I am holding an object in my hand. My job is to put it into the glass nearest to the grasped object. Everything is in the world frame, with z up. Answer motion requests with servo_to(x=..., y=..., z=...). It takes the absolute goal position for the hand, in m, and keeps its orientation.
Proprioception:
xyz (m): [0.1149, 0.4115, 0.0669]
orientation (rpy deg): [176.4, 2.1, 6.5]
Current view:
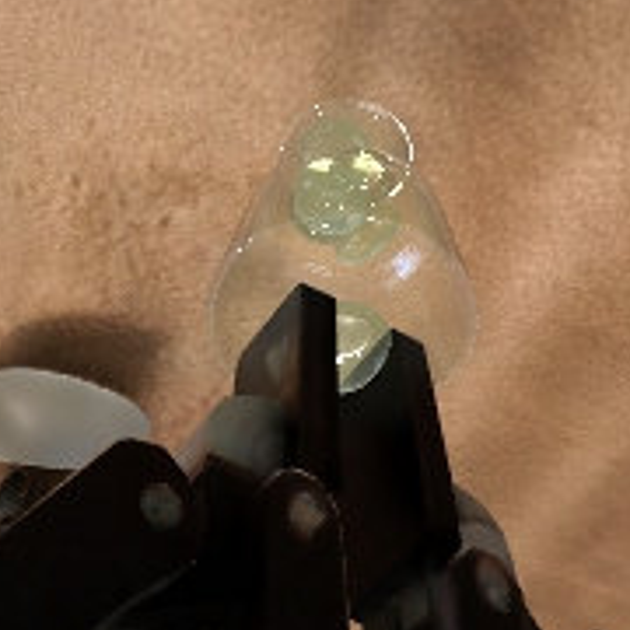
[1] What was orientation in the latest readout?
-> [176.4, 2.1, 6.5]
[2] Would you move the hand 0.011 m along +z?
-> servo_to(x=0.1149, y=0.4115, z=0.0779)
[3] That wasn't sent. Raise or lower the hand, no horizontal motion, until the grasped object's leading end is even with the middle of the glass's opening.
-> servo_to(x=0.1149, y=0.4115, z=0.0628)
